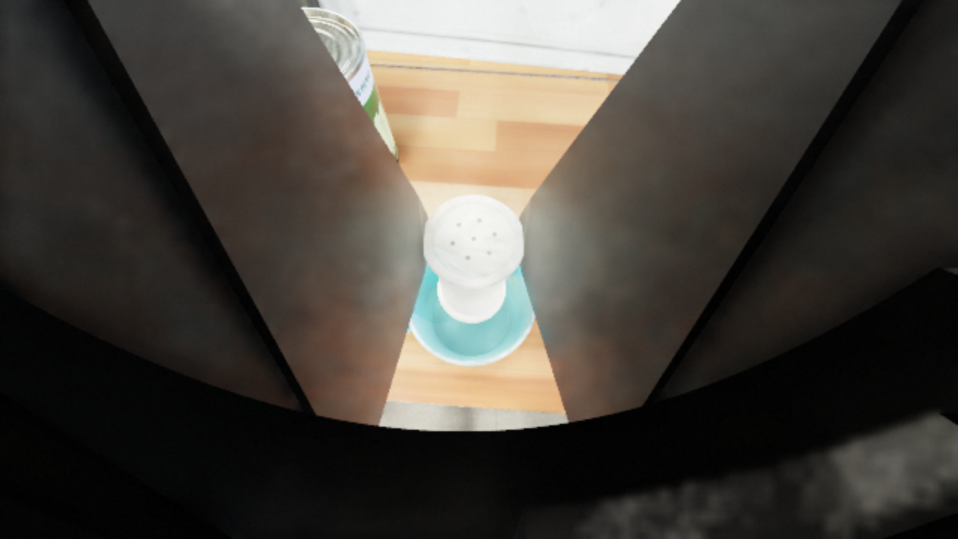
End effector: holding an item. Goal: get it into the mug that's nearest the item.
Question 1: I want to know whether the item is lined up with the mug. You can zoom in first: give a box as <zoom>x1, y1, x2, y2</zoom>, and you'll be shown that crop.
<zoom>360, 180, 580, 400</zoom>
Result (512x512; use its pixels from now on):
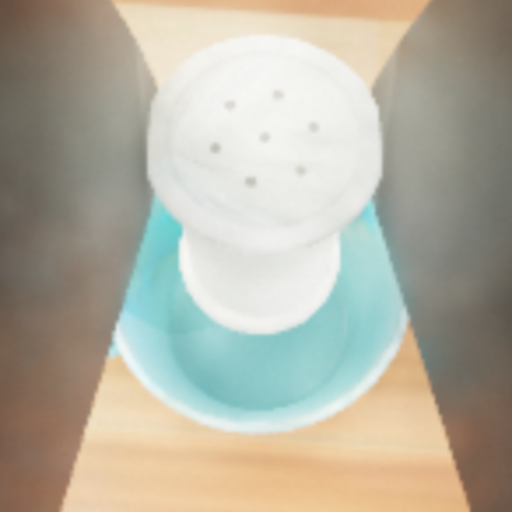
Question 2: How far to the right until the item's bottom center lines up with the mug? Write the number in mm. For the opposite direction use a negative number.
-0.3
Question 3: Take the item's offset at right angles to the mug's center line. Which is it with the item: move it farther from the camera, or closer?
Move it closer to the camera, 2.3 mm.
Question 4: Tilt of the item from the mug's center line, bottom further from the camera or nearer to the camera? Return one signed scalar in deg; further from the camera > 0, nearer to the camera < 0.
1
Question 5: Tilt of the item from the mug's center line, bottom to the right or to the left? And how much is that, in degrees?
1° left
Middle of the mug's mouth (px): (258, 272)
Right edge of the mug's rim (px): (403, 268)
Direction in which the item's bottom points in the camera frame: [-0.03, 0.36, 0.93]
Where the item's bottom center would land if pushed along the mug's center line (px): (259, 260)
